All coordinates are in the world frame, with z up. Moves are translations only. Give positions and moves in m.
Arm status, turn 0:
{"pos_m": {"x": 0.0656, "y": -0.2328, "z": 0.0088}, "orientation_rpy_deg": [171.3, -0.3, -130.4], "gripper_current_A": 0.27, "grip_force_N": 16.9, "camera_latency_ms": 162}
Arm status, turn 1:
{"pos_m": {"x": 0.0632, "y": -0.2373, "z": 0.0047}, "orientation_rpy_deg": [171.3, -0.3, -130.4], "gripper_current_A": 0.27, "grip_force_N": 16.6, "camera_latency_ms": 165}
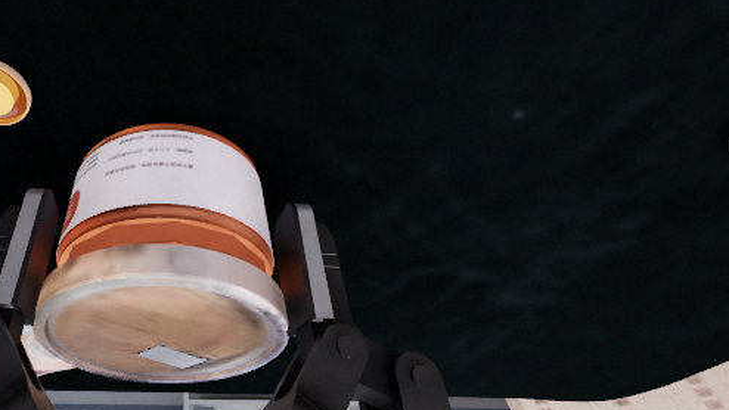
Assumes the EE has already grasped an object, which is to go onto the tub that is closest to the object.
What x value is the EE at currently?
0.0632 m
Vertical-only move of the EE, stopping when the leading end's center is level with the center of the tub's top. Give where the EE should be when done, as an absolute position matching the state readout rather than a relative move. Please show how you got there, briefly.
Now at {"x": 0.0632, "y": -0.2373, "z": 0.0047}
Move by {"x": 0.0000, "y": 0.0000, "z": -0.0069}
x: 0.0632 + 0.0000 = 0.0632
y: -0.2373 + 0.0000 = -0.2373
z: 0.0047 - 0.0069 = -0.0022
Final answer: {"x": 0.0632, "y": -0.2373, "z": -0.0022}
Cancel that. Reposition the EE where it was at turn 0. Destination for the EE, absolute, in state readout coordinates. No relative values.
{"x": 0.0656, "y": -0.2328, "z": 0.0088}
